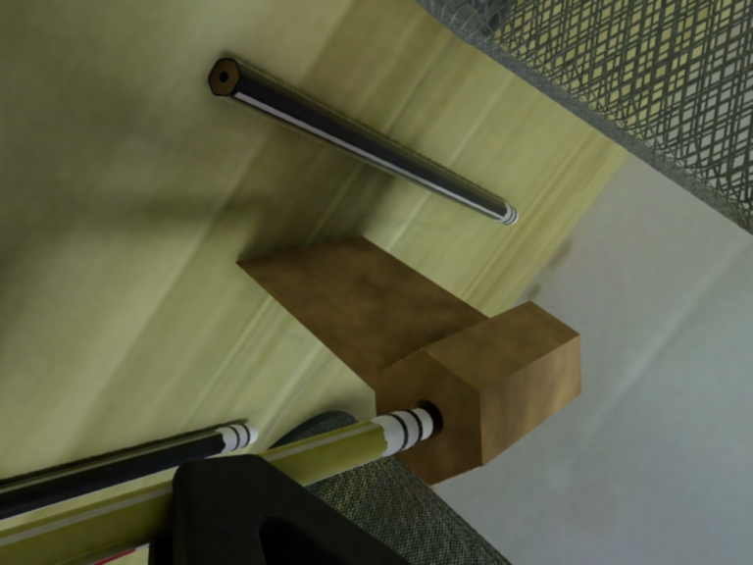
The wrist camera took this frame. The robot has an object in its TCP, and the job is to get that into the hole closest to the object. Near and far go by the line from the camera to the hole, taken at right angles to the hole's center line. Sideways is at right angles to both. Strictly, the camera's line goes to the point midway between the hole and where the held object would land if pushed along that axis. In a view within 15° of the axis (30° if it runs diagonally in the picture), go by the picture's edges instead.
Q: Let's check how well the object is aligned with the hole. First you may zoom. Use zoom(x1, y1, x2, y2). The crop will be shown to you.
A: zoom(330, 380, 460, 510)
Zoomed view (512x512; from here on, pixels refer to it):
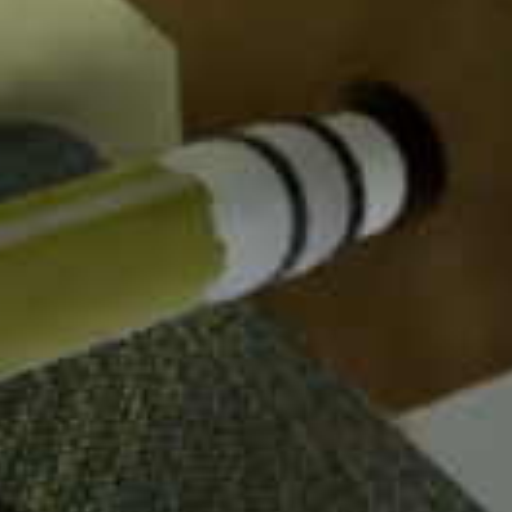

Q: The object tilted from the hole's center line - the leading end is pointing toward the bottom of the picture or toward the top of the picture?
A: down

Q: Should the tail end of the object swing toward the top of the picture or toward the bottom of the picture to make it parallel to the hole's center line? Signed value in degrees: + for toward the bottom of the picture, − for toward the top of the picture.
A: 7

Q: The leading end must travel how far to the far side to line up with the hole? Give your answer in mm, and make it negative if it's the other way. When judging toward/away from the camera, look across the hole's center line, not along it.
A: -1

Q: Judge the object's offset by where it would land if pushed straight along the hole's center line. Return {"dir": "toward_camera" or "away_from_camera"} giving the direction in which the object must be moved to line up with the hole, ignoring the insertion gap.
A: {"dir": "toward_camera"}

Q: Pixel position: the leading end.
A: [360, 171]

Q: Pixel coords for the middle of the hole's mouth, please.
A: [377, 154]

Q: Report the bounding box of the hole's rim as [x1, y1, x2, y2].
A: [311, 77, 446, 231]

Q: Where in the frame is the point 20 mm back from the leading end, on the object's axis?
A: [128, 248]

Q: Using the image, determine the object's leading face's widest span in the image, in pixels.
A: 122 px

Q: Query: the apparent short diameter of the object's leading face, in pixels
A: 96 px

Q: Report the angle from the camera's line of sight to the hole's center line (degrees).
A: 39 deg

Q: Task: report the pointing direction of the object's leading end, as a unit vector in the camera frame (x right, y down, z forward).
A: [0.61, -0.05, 0.79]

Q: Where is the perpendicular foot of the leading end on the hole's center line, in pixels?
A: [371, 158]

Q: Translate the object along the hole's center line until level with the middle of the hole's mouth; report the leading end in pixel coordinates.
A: [367, 167]

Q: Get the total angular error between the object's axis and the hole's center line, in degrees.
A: 7 deg
